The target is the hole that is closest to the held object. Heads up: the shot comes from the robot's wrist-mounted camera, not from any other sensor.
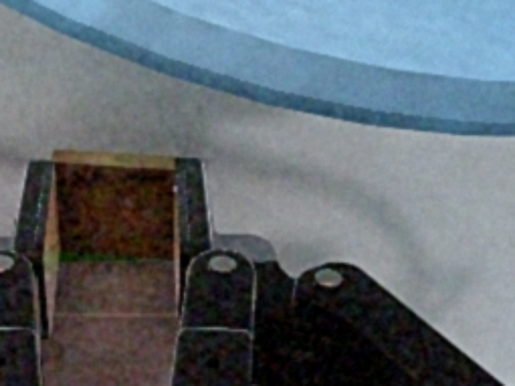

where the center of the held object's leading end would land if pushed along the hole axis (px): (117, 253)
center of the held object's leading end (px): (117, 249)

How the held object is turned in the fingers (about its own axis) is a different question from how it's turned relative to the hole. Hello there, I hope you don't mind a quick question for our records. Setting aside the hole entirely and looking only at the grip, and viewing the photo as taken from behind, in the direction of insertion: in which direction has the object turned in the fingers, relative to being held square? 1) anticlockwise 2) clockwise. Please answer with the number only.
2

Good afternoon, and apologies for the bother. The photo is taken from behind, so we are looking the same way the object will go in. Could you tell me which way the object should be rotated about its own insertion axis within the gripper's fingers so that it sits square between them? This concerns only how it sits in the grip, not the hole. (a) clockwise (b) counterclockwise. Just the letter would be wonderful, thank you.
b
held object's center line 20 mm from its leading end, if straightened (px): (115, 172)

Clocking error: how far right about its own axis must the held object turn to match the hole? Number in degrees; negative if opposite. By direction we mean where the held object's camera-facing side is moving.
6
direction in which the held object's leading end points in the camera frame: [0.00, 0.93, 0.36]

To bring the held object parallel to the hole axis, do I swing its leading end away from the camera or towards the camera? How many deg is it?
towards, 4 degrees

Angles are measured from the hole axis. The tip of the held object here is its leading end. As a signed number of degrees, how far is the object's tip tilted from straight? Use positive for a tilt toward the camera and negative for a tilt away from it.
-4°
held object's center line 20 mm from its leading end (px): (116, 175)
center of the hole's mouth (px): (119, 253)
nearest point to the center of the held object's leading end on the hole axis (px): (119, 249)
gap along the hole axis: 1 mm
